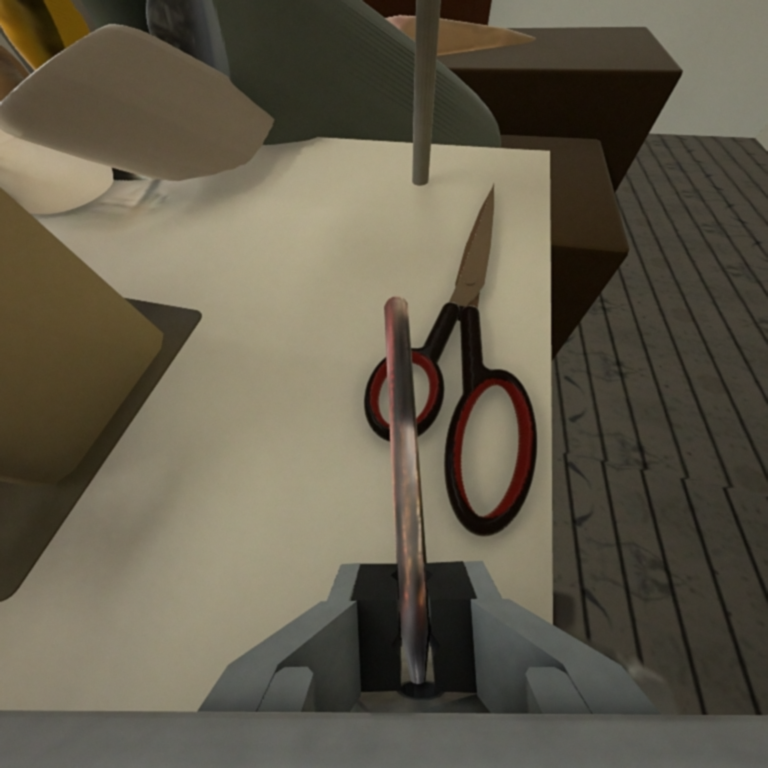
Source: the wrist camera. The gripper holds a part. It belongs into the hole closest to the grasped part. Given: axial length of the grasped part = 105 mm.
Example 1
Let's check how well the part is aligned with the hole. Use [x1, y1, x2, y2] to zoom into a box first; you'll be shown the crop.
[280, 538, 510, 768]
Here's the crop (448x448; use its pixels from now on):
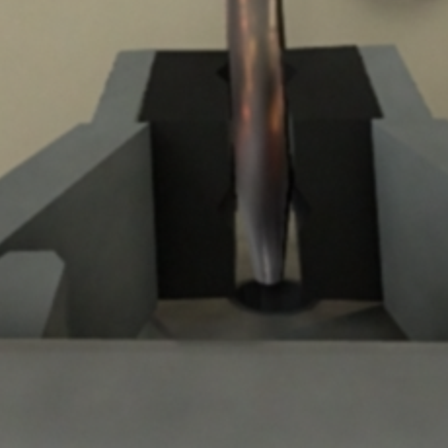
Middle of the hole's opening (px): [272, 294]
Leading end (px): [269, 275]
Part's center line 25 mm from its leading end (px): [254, 36]
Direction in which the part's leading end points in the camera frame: [0.04, 0.93, -0.36]
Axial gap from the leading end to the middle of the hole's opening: 1.5 mm
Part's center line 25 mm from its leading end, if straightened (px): [254, 33]
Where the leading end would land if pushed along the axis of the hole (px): [270, 293]
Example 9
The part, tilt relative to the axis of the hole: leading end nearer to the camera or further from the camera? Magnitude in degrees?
Further, 8 degrees
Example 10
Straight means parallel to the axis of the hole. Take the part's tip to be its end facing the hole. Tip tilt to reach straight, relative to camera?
8° toward the camera.
